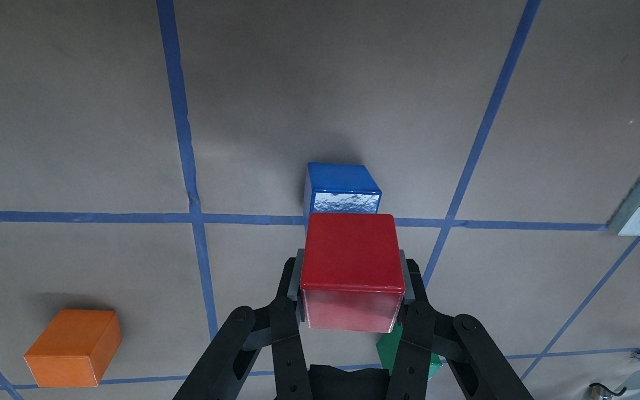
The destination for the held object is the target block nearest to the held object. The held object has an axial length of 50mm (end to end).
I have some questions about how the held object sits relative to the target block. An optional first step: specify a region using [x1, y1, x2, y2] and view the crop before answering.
[190, 130, 410, 350]
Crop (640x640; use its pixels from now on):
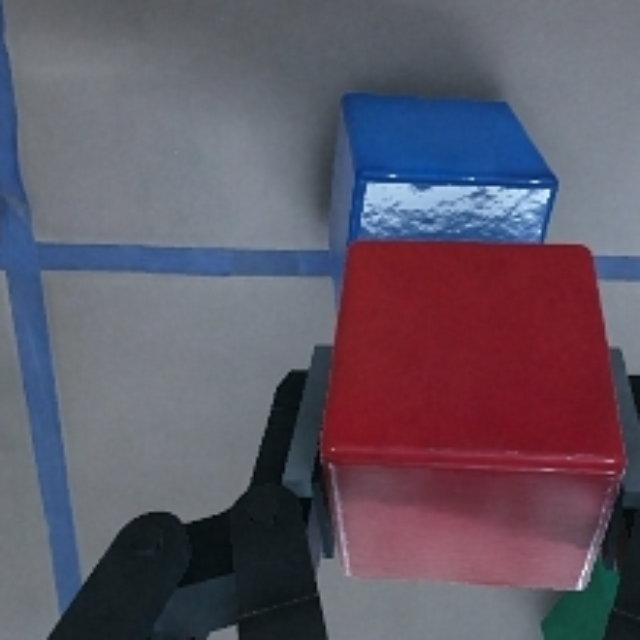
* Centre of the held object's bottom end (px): [465, 313]
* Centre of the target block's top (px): [446, 264]
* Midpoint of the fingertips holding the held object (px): [465, 390]
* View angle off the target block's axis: 36.0°
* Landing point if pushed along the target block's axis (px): [446, 257]
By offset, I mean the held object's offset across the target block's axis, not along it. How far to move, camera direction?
2 mm away from the camera.
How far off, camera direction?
2 mm too close to the camera.
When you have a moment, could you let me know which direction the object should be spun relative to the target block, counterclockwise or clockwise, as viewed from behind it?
Clockwise
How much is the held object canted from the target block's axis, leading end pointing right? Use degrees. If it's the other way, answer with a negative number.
14.2
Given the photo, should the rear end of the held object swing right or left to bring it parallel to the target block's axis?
Right
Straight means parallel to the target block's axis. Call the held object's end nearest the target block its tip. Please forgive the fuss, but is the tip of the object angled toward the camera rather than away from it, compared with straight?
Yes
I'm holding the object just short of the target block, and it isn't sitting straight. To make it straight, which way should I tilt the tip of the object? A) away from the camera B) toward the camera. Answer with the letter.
A
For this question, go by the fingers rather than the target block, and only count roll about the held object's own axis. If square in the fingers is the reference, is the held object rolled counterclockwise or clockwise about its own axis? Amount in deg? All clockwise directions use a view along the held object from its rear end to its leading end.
Clockwise, 2.8°
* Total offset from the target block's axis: 2 mm
